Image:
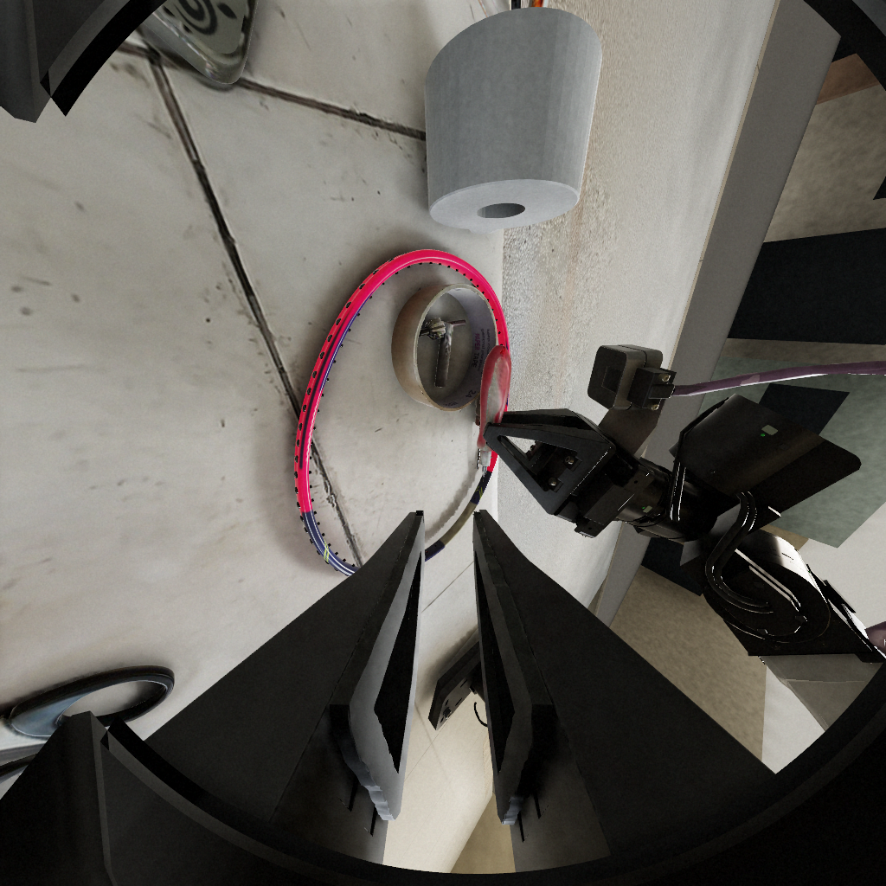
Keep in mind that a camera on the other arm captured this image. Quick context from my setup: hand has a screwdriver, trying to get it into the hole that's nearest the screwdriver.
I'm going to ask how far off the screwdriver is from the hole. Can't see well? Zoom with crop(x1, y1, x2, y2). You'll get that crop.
crop(280, 150, 640, 510)
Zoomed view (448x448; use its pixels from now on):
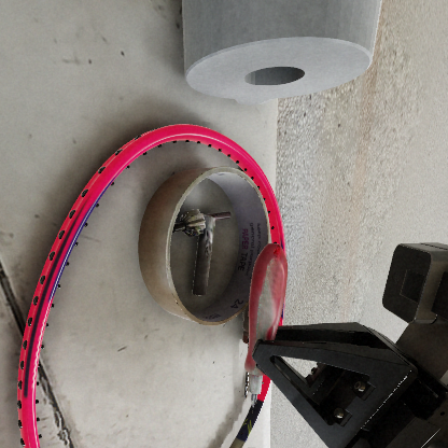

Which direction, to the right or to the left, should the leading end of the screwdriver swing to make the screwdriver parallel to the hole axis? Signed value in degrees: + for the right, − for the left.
-3

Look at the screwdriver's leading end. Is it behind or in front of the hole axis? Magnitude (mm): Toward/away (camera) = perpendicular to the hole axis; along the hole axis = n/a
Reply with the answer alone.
8.3 mm behind

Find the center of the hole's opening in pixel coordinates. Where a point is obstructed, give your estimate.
(273, 76)

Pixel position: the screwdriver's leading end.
(273, 243)

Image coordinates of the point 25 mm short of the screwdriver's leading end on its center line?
(268, 288)

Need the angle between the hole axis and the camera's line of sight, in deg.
77

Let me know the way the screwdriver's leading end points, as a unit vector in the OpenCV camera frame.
[0.03, -0.89, -0.46]

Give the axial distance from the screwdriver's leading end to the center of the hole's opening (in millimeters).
69.2

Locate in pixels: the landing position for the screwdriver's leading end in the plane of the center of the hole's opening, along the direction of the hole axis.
(285, 81)

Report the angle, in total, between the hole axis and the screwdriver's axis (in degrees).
3
